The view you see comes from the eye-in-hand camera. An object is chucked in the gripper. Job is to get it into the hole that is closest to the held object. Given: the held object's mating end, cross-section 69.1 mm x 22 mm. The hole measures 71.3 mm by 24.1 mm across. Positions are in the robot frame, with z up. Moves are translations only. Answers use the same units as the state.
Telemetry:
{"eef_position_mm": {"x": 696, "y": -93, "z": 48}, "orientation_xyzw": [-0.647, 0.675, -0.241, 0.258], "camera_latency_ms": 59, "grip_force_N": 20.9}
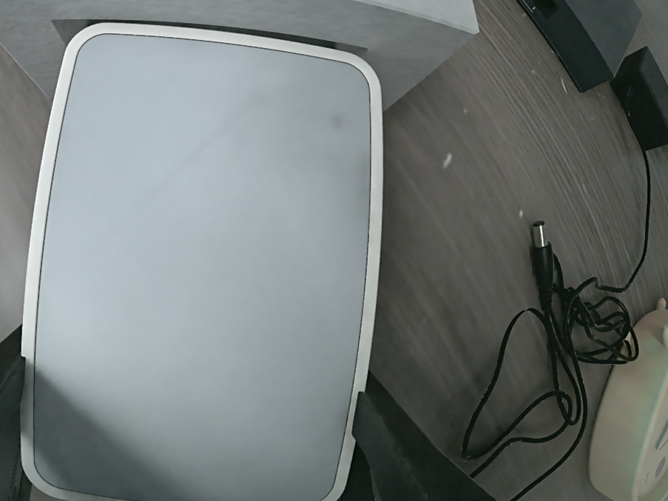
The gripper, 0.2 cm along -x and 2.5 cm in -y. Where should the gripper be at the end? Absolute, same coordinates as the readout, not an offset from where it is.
{"x": 694, "y": -118, "z": 48}
